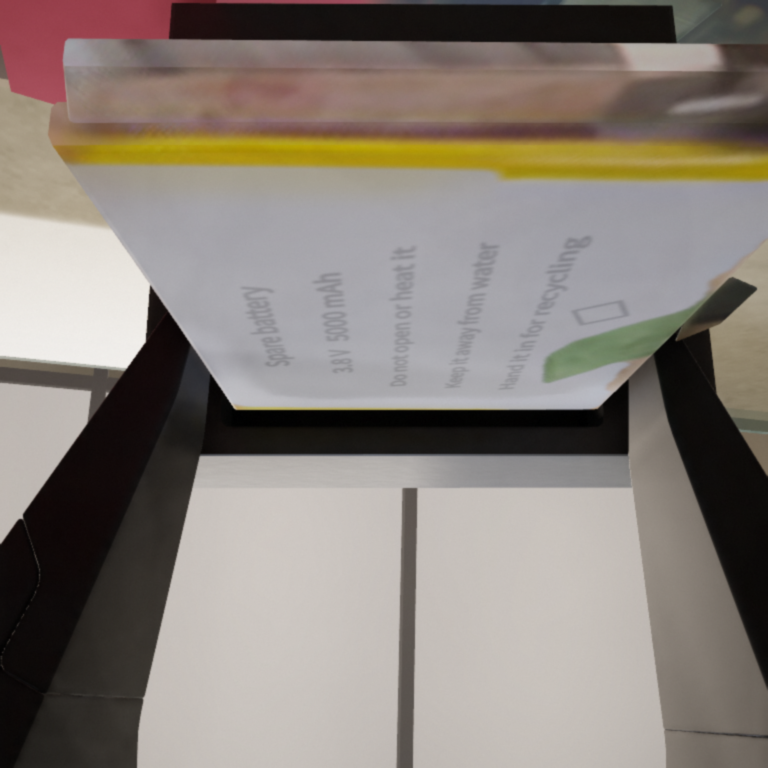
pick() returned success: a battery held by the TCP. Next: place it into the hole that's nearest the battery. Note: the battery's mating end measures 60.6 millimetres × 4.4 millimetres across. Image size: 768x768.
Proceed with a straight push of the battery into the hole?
Yes. It's lined up and straight, so push it straight in.
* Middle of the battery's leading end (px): (415, 399)
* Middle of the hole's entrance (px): (412, 401)
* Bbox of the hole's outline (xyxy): [219, 376, 604, 426]
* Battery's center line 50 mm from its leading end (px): (430, 284)
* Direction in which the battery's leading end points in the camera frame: [0.00, 0.27, 0.96]
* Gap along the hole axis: 3.0 mm
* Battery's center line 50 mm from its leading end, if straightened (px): (436, 282)
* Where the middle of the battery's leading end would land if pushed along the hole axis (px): (414, 403)
